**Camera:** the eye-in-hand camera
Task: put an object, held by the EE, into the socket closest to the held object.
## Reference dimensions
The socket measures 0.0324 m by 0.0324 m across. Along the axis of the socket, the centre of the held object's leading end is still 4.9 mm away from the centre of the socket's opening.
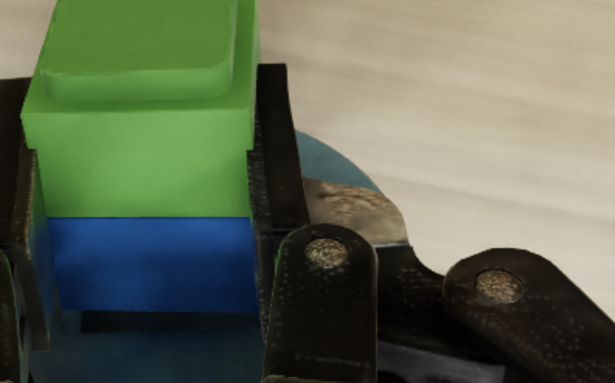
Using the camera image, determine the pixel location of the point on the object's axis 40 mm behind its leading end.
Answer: [143, 37]

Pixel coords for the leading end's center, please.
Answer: [170, 240]

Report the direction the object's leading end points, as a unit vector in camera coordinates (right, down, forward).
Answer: [0.15, 0.84, 0.52]

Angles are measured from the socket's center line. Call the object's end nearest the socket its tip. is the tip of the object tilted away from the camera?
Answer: no

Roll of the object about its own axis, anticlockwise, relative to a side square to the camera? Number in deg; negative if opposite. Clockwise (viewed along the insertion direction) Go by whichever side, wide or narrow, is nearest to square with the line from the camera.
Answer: -10

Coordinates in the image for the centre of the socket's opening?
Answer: [163, 255]

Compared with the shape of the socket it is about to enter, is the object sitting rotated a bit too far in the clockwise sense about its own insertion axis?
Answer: Yes

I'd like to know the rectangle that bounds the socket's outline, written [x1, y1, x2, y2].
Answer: [59, 185, 266, 334]

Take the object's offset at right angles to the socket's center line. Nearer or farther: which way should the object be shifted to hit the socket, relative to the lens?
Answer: Farther

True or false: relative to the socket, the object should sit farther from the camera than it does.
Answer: True

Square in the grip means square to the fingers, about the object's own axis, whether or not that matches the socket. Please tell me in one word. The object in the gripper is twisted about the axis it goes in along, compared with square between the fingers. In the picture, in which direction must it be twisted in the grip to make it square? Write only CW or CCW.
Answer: CCW

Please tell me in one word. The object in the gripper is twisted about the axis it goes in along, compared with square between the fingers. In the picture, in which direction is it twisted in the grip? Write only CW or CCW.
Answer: CW

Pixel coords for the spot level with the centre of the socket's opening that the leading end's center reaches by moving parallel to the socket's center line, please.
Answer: [173, 261]
